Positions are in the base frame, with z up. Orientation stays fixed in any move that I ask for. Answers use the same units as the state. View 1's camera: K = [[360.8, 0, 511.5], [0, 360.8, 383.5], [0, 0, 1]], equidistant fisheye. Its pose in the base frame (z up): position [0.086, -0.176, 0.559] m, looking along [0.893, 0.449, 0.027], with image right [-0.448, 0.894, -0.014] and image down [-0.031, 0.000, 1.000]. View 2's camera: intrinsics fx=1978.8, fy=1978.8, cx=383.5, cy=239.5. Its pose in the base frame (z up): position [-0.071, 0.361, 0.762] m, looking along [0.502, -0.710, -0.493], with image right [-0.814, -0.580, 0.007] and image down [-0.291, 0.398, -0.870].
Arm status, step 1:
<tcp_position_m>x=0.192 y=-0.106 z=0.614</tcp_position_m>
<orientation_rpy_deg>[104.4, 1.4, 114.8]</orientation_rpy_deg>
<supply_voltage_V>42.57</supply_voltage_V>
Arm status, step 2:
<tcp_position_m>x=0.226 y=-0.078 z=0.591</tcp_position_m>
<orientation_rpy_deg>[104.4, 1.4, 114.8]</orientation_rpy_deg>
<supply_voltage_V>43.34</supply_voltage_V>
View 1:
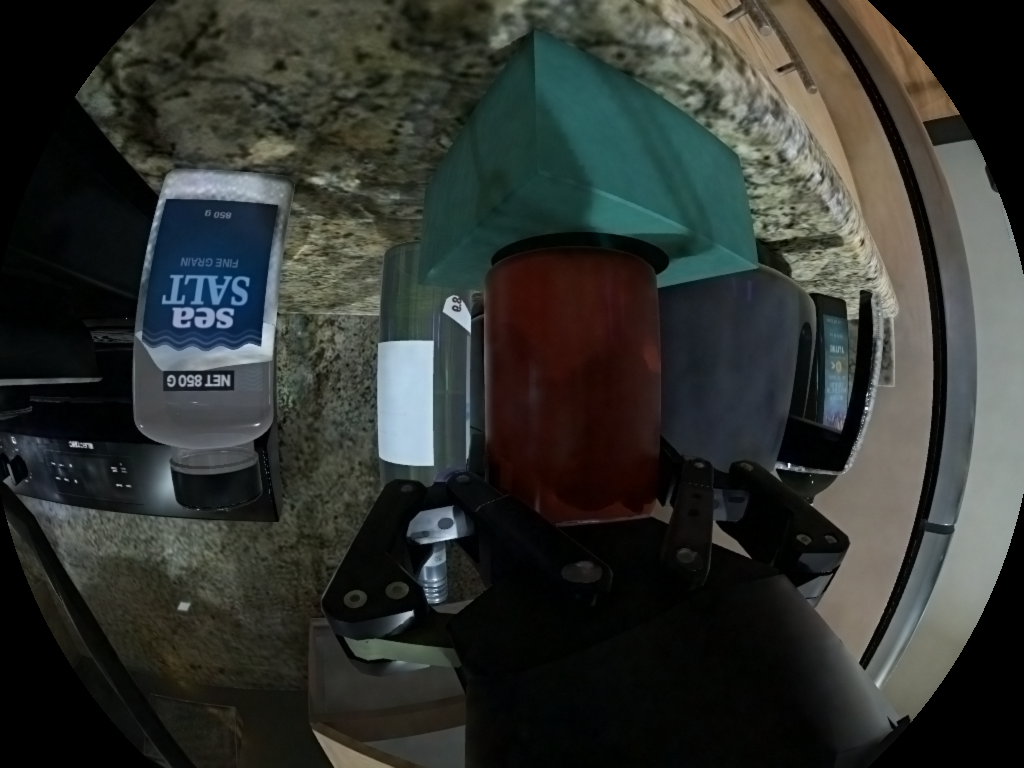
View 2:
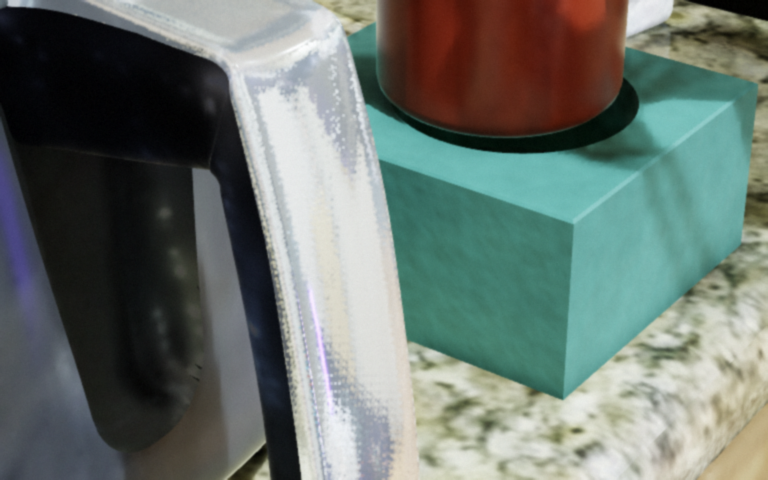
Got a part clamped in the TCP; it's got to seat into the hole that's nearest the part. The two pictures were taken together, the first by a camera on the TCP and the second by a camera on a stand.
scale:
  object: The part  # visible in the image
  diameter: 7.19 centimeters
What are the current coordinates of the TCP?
x=0.226 y=-0.078 z=0.591
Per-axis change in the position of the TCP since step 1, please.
x=0.034 y=0.028 z=-0.023
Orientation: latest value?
[104.4, 1.4, 114.8]
